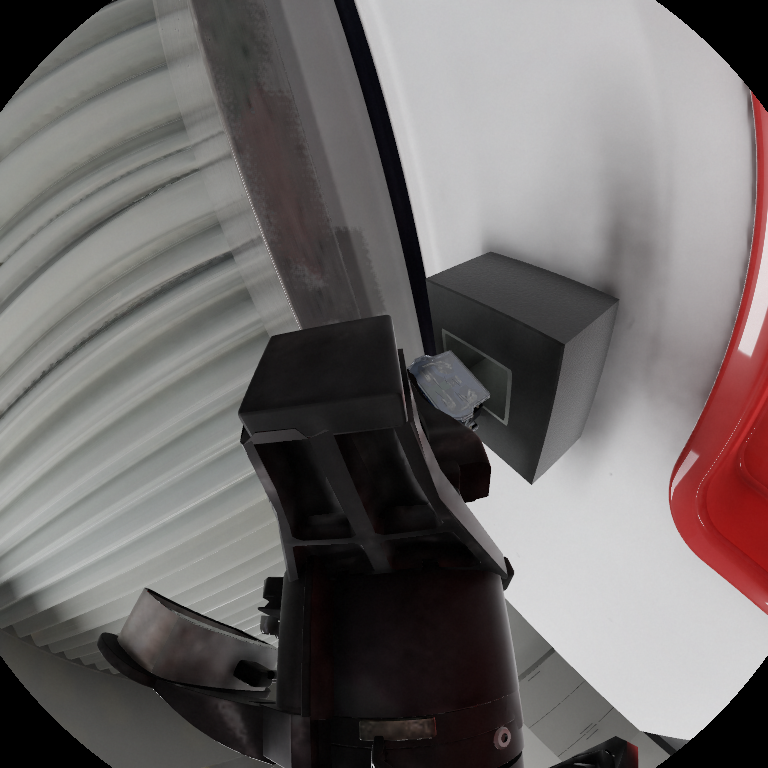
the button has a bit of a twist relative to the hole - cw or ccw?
cw
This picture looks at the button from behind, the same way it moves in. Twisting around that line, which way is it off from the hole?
Clockwise.
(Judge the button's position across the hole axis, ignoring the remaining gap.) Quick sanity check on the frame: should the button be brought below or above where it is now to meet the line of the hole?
Above
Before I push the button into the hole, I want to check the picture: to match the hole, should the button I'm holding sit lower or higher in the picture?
higher
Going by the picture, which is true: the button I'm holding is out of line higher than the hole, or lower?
lower
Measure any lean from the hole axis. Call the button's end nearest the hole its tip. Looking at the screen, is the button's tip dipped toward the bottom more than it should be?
Yes
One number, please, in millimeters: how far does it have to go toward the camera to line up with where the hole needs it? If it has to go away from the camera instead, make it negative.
+8.0 mm
